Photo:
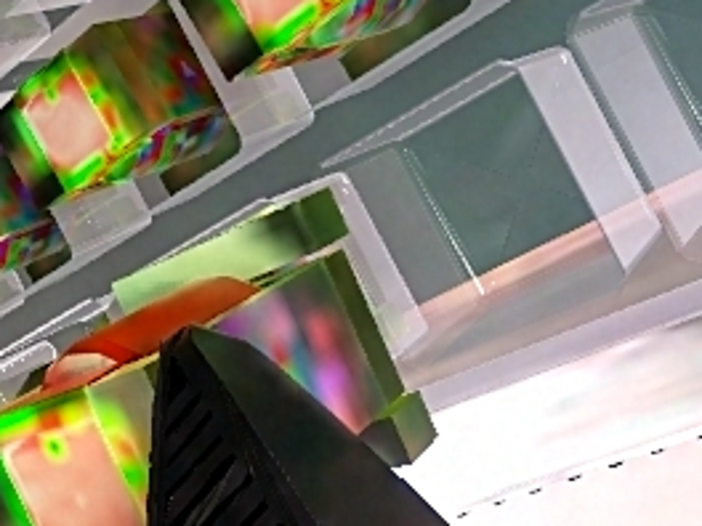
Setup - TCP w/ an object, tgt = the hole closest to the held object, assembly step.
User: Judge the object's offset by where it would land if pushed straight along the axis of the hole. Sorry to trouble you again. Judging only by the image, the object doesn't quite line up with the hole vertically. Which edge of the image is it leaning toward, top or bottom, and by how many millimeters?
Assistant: Bottom, 6.8 mm
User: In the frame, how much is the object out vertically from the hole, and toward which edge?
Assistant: 6.8 mm, toward the bottom edge
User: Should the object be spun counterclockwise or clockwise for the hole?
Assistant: Counterclockwise
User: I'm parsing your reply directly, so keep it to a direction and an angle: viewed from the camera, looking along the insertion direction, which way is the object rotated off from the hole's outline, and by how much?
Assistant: clockwise 5°
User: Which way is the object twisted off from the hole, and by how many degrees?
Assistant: Clockwise, 5°
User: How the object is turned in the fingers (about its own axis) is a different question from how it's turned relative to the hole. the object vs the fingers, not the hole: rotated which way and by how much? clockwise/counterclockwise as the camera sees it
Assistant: clockwise, 7°
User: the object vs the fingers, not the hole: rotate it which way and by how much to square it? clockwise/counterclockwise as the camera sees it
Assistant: counterclockwise, 7°
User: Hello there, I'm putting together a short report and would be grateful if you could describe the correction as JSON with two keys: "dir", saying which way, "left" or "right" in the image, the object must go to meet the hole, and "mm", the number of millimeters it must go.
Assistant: {"dir": "right", "mm": 6.7}
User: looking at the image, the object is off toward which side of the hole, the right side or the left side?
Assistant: the left side
